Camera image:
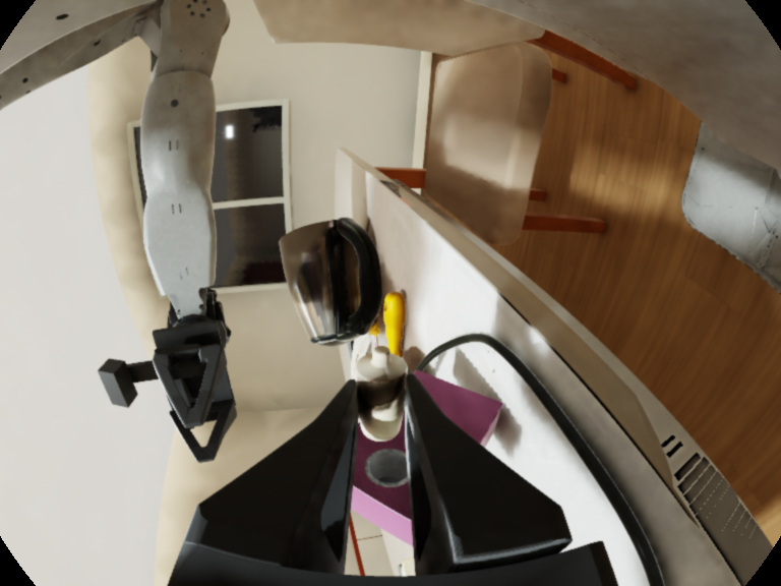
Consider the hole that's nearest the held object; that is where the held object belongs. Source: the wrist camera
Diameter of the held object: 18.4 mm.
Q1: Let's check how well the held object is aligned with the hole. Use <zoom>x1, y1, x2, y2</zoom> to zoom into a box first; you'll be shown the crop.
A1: <zoom>260, 290, 480, 510</zoom>
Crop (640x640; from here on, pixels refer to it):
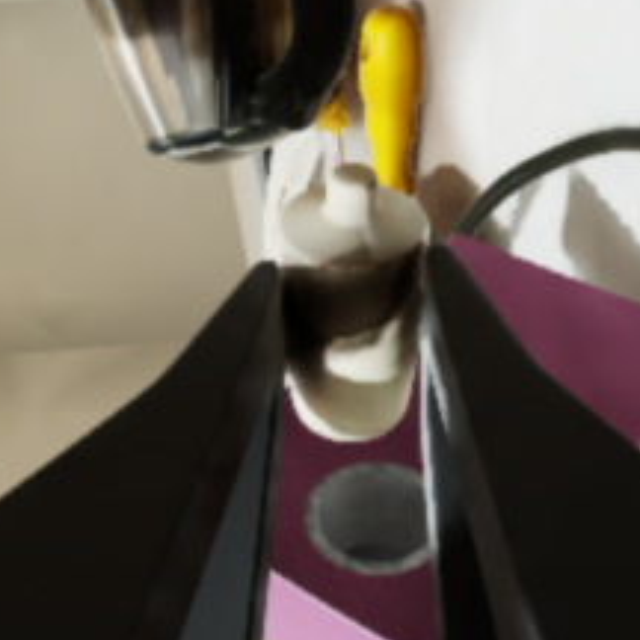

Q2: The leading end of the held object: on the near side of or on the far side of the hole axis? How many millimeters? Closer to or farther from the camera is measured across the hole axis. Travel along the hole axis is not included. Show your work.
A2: Leading end at [350, 402], hole at [377, 515]
Gap along the axis ≈ 30.4 mm
Pushed straight in, it lands at [348, 524]
Its miss has a component of 9.6 px to the near side
Scale that way ≈ 4.83 px/mm
Offset = 9.6 / 4.83 = 2.0 mm
=> Near side, 2.0 mm

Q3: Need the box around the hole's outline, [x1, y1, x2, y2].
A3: [317, 471, 436, 563]

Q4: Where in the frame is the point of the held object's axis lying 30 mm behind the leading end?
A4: [352, 234]

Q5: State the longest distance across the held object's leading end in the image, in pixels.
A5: 114 px

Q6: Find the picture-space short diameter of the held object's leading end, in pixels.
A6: 82 px

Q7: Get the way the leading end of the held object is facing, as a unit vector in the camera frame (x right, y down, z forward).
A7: [-0.03, 0.92, 0.39]
